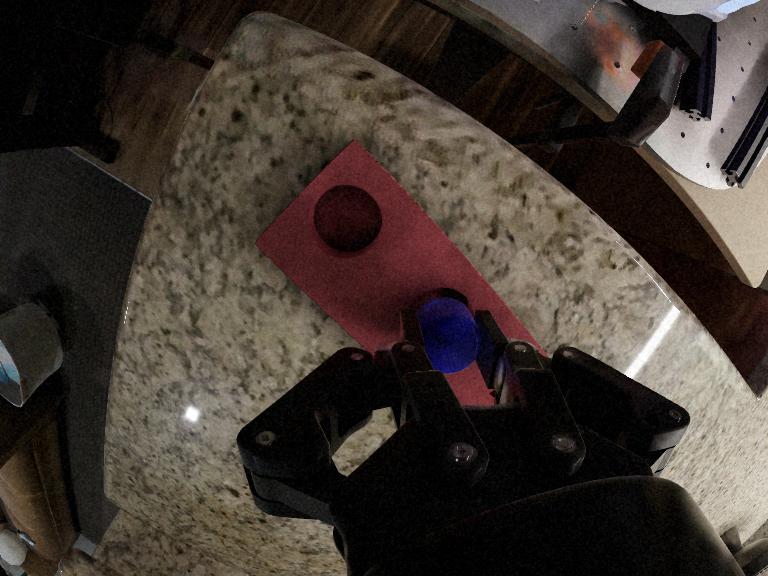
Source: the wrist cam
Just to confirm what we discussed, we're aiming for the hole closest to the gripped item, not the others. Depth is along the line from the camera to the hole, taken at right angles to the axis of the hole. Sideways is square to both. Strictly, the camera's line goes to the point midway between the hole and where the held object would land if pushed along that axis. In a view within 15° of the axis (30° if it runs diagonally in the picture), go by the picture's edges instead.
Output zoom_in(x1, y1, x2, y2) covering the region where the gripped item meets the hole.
zoom_in(390, 250, 520, 380)
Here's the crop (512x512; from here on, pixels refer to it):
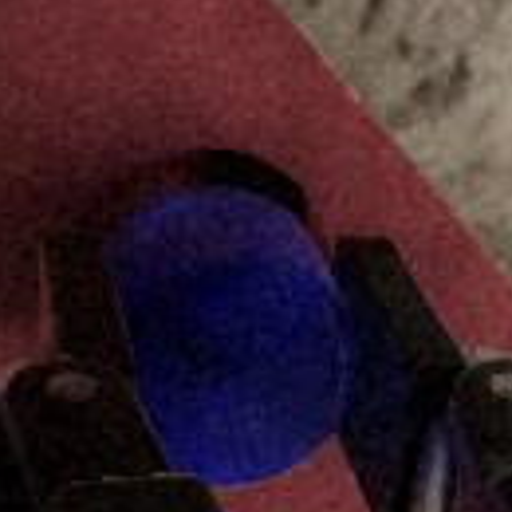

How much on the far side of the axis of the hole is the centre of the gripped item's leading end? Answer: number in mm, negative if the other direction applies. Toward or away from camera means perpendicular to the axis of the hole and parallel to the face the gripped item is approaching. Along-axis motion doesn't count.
+2

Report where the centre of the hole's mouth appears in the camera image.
[198, 276]

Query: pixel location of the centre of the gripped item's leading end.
[205, 298]

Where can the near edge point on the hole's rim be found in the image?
[158, 156]

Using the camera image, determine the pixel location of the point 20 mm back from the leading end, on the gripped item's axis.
[232, 373]

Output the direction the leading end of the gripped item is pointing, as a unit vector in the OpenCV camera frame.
[-0.01, -0.33, 0.94]

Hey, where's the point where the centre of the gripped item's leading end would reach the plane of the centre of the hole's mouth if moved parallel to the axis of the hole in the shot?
[202, 288]

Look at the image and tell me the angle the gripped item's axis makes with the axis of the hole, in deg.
1 deg
